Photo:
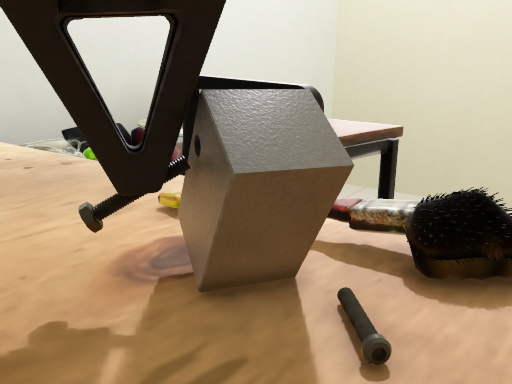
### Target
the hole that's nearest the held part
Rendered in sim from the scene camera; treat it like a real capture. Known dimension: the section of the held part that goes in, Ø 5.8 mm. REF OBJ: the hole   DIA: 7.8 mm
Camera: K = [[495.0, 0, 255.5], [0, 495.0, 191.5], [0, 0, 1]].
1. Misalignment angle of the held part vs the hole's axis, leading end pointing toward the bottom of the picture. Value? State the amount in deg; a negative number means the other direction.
-27

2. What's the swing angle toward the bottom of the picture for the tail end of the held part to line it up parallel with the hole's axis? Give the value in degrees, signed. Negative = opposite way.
-27

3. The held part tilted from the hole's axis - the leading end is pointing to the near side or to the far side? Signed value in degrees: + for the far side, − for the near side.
-13

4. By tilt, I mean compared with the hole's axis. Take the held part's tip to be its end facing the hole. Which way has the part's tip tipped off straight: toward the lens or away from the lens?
Toward the lens, by 13°.

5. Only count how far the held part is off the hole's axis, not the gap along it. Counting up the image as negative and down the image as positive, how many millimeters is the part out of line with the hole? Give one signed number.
+5.4 mm

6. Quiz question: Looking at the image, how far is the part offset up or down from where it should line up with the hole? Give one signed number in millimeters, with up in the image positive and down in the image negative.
-5.4 mm

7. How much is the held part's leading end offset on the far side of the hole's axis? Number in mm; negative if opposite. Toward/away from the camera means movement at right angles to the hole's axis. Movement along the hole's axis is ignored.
6.1
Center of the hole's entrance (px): (197, 145)
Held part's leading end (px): (186, 161)
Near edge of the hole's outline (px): (200, 145)
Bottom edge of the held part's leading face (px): (191, 168)
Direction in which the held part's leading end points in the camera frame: [0.86, -0.51, 0.10]
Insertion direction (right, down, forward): [0.92, -0.08, 0.37]
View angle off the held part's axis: 90°
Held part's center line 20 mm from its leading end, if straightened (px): (130, 165)
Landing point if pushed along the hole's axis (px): (193, 161)
